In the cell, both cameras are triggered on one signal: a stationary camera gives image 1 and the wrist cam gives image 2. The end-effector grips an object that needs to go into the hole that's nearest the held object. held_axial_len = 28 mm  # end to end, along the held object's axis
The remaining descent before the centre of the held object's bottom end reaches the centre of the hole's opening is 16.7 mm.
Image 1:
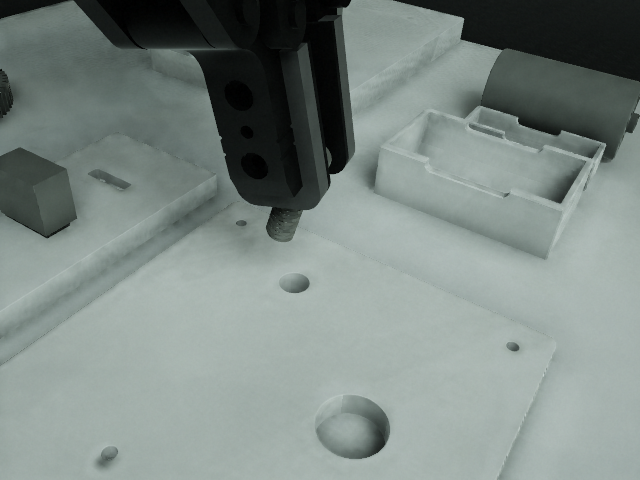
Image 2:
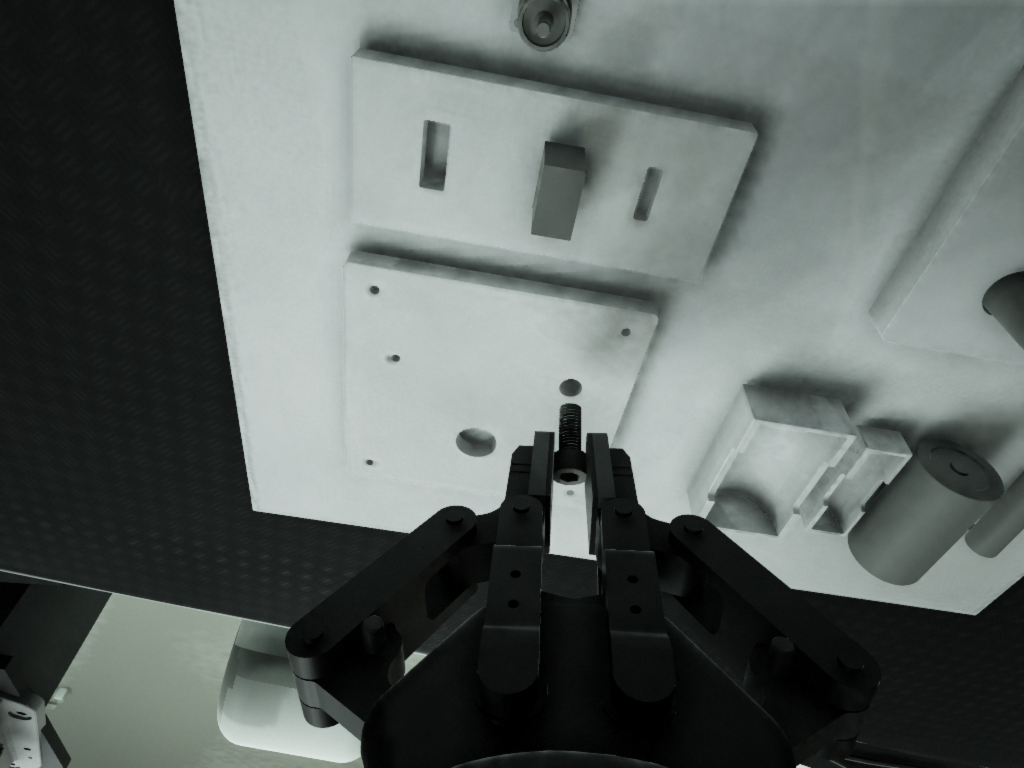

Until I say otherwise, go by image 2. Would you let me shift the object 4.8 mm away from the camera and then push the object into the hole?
No. Swing the object's tail end 14 deg toward the camera, pivoting on its leading end. Then make that move, and guide it straight in.
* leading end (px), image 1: [279, 231]
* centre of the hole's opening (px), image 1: [294, 282]
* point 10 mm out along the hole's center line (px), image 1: [295, 255]
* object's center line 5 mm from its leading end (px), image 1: [284, 218]
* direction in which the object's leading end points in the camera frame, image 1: [-0.29, 0.69, 0.66]
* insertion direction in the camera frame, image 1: [-0.06, 0.79, 0.61]
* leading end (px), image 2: [570, 408]
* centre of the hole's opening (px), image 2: [570, 388]
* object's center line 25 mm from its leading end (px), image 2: [569, 469]
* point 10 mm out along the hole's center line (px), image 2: [571, 405]
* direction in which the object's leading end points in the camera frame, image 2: [0.06, -0.82, 0.57]
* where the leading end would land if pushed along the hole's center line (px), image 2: [569, 378]
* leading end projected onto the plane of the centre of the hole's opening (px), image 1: [278, 278]
